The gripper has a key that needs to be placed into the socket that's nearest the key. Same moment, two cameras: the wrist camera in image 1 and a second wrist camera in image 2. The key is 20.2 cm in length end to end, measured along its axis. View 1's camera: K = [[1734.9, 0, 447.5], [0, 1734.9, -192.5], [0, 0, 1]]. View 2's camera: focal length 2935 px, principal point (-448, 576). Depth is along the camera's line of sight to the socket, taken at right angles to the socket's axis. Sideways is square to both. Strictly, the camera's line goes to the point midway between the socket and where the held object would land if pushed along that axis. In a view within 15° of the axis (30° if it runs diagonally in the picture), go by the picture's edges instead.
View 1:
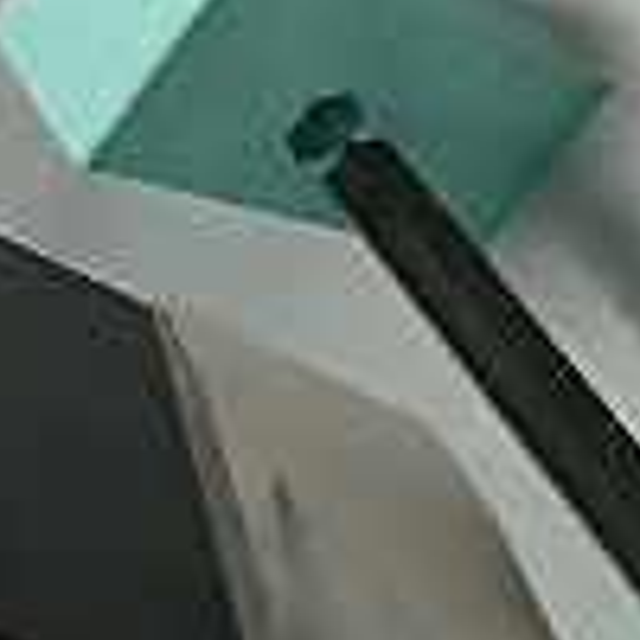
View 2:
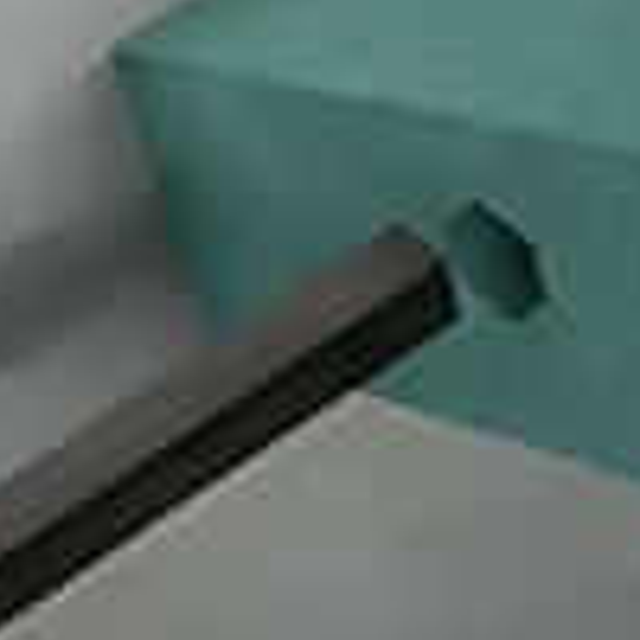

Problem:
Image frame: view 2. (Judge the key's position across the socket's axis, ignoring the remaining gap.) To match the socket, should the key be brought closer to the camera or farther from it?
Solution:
Closer
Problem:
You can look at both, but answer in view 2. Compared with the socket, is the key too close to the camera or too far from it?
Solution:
Too far
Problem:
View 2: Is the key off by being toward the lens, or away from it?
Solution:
Away from the lens, 1.6 mm.
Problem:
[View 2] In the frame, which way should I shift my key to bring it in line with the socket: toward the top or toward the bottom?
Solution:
bottom
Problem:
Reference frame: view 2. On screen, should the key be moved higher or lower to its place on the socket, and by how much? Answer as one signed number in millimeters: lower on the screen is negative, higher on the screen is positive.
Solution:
-2.2 mm
